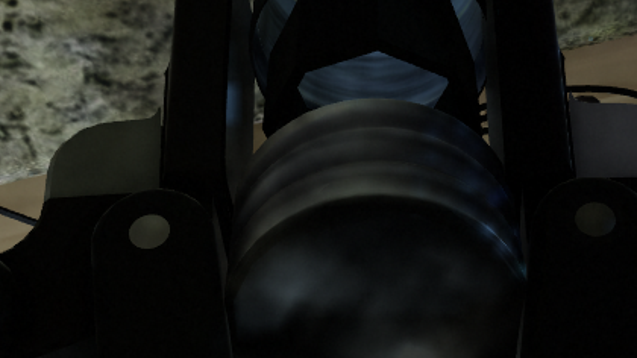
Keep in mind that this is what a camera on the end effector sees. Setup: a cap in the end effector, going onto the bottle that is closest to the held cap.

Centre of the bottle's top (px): [372, 132]
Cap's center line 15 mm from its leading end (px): [377, 305]
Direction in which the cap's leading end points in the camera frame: [-0.02, -0.55, 0.83]

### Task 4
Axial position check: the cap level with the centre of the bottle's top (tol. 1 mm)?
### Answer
No
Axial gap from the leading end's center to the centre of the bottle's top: 9.8 mm
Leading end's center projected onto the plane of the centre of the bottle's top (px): [373, 155]

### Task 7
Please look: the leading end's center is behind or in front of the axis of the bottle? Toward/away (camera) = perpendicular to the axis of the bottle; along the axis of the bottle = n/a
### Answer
Behind

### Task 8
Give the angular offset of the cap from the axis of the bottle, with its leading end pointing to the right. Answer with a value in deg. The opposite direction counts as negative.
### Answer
-1

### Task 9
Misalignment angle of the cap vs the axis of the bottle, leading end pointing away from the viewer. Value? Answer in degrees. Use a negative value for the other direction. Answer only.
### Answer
2
